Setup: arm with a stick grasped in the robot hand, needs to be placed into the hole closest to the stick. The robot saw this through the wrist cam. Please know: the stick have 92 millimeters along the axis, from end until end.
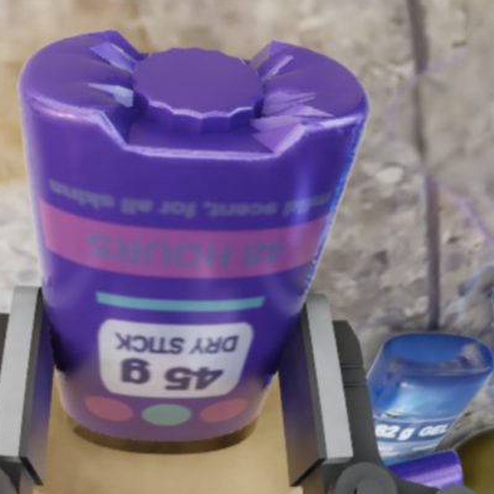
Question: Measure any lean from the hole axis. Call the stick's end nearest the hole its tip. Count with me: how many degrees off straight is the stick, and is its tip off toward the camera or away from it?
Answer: 9 degrees, away from the camera.

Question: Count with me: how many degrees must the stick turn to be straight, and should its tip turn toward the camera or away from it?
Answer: 9 degrees, toward the camera.

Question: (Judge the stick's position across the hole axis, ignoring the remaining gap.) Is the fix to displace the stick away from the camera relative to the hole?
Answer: Yes
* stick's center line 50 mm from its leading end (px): [176, 265]
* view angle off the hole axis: 36°
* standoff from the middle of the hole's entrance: 11.0 mm
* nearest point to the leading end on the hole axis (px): [164, 384]
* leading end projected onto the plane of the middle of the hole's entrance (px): [159, 415]
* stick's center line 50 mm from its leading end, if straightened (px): [181, 236]
